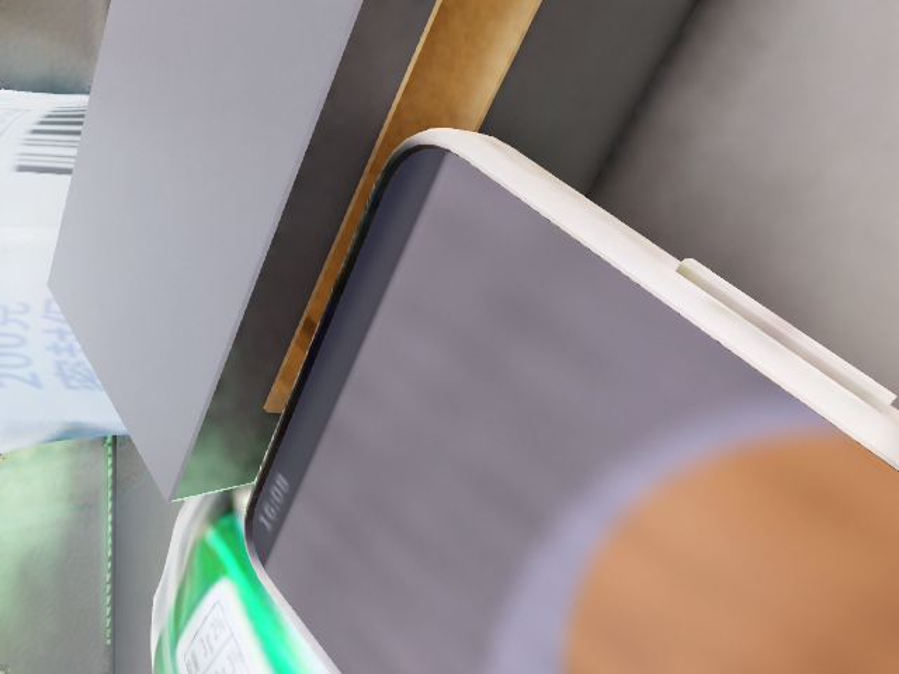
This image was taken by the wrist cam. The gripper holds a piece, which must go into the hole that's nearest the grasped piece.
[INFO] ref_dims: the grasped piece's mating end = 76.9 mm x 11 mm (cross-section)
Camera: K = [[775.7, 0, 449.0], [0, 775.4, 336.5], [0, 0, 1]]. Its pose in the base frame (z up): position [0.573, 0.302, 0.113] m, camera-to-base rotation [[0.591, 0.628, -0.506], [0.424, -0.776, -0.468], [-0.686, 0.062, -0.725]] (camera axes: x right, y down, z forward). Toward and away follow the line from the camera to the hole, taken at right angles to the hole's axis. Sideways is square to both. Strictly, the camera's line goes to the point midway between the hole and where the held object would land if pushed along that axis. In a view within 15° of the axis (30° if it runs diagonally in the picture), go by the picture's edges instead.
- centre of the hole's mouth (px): (417, 161)
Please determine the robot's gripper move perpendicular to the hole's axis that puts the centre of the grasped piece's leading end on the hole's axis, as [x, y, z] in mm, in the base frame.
[0.0, 29.6, -3.4]
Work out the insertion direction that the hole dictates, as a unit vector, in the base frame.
[-1.00, 0.00, 0.00]
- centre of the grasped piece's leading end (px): (327, 348)
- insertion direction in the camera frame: [-0.59, -0.63, 0.51]
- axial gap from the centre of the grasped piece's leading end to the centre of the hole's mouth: 2.4 mm
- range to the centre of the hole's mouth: 10.4 cm
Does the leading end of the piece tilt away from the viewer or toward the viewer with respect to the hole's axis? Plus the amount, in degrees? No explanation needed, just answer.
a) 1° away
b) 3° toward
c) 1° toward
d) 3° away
b
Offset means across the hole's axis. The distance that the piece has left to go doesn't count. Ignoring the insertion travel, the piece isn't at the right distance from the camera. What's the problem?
It's too far from the camera.
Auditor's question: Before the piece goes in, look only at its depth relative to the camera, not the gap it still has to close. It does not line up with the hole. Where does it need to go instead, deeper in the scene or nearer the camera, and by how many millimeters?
Nearer the camera, 13.3 mm
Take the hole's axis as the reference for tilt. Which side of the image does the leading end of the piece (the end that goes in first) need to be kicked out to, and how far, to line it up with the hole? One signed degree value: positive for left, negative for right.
-5°
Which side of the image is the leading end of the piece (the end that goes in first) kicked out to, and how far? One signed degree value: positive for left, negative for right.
5°
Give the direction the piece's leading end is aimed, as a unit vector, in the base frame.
[-1.00, -0.04, 0.09]
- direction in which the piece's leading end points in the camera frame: [-0.66, -0.59, 0.46]
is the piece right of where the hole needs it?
no
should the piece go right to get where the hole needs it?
yes
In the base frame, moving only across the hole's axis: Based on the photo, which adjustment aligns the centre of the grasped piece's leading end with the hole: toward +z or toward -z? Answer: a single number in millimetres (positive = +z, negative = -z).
-3.4
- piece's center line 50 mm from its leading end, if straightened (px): (556, 633)
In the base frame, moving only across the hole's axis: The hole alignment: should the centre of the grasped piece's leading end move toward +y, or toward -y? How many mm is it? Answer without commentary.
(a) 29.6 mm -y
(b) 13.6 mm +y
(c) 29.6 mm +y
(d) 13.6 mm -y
c
